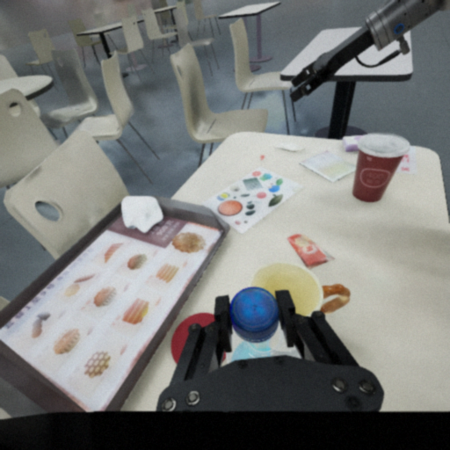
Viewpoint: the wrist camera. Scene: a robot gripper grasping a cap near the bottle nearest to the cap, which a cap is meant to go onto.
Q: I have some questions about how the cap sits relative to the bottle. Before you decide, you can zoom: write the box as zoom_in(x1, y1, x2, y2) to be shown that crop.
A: zoom_in(210, 290, 320, 400)
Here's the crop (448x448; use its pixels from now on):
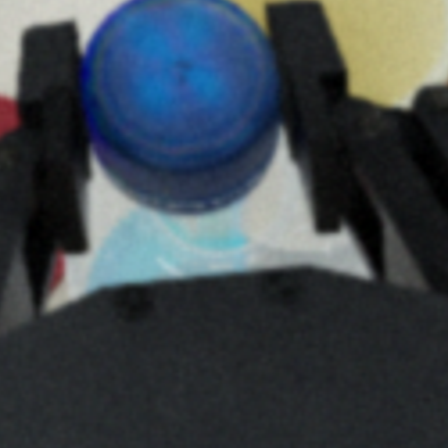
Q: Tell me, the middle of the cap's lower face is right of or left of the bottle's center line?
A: left
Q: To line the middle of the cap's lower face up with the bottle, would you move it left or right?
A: right
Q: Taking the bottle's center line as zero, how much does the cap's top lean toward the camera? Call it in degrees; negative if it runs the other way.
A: 1
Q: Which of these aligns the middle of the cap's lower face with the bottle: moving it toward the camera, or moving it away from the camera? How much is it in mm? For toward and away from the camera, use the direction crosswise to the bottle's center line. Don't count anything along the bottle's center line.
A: 7.0 mm away
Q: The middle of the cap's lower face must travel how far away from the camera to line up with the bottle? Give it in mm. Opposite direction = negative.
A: 7.0
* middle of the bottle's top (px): (212, 142)
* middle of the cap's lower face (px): (182, 120)
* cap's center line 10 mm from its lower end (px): (180, 91)
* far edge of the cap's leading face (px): (178, 33)
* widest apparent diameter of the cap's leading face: 192 px
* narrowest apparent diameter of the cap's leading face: 182 px
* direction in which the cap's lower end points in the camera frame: [0.12, 0.71, 0.70]
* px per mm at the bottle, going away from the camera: 5.3
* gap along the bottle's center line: 23.2 mm
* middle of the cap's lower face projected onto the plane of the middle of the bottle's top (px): (187, 180)
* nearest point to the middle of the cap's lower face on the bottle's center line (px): (210, 79)
